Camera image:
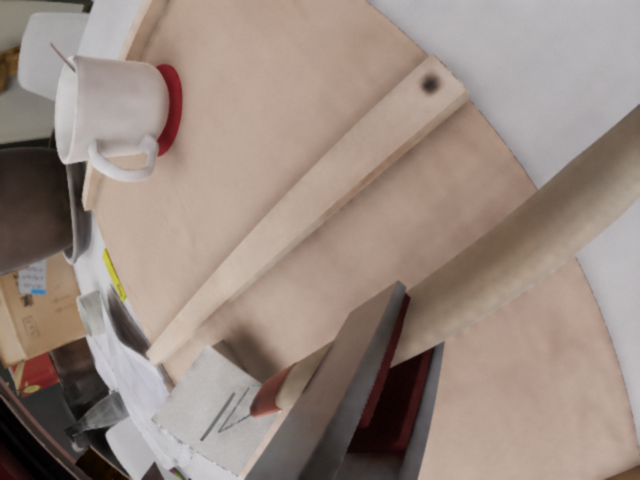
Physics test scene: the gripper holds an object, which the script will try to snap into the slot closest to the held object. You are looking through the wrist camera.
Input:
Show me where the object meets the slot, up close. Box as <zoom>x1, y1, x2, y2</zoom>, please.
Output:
<zoom>160, 320, 320, 480</zoom>
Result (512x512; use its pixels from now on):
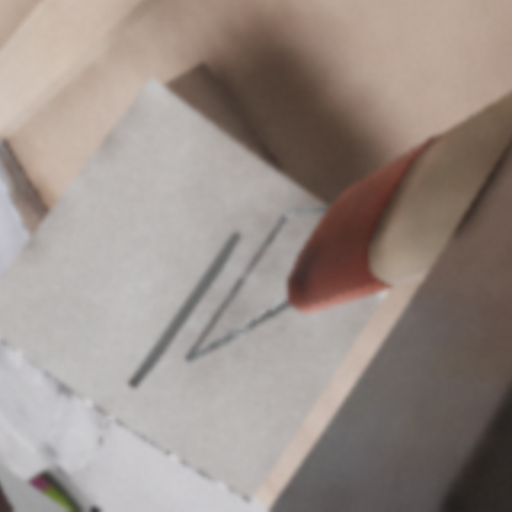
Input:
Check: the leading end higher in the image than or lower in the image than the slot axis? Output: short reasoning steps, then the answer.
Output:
Leading end at (237, 285), slot at (186, 310)
Gap along the axis ≈ 8.1 mm
Pushed straight in, it lands at (230, 282)
Its miss has a component of 31.6 px up in the image
Scale that way ≈ 4.51 px/mm
Offset = 31.6 / 4.51 = 7.0 mm
So: higher
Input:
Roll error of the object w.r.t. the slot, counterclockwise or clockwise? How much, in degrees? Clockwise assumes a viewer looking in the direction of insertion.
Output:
clockwise, 3°
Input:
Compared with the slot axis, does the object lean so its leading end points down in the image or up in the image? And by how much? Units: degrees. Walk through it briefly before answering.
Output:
Leading end at (237, 285)
50 mm back along its center line: (335, 245)
If it were straight, that would be at (290, 307)
The difference has a component of 63.8 px up in the image
At about 5.95 px/mm, that's 63.8 / 5.95 = 10.7 mm
Its back end leans asin(10.7 / 50) = 12° that way, so its leading end points down in the image
So: down, 12°
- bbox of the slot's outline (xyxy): [130, 231, 239, 387]
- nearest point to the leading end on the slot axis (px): (190, 314)
